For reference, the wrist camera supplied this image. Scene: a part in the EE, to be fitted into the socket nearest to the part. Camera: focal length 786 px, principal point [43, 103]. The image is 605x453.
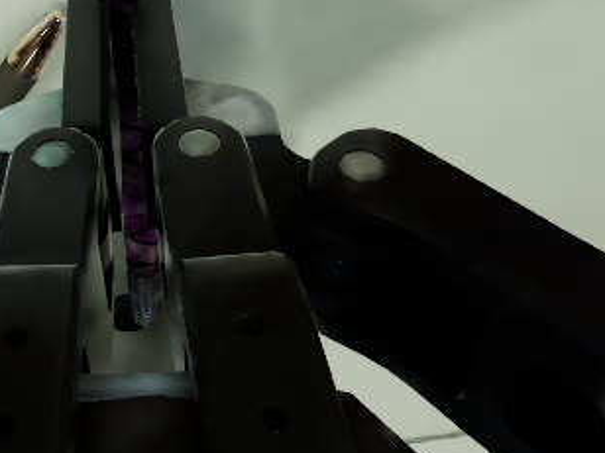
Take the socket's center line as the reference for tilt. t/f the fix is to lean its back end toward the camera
false

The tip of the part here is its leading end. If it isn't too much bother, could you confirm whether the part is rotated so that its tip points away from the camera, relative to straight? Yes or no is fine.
Yes

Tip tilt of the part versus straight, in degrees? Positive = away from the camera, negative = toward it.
+3.8°

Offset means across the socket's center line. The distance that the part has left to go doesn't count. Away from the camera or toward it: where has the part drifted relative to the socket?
Toward it

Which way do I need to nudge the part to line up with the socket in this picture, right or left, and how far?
Left, 4.7 mm

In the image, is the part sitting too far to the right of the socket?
Yes
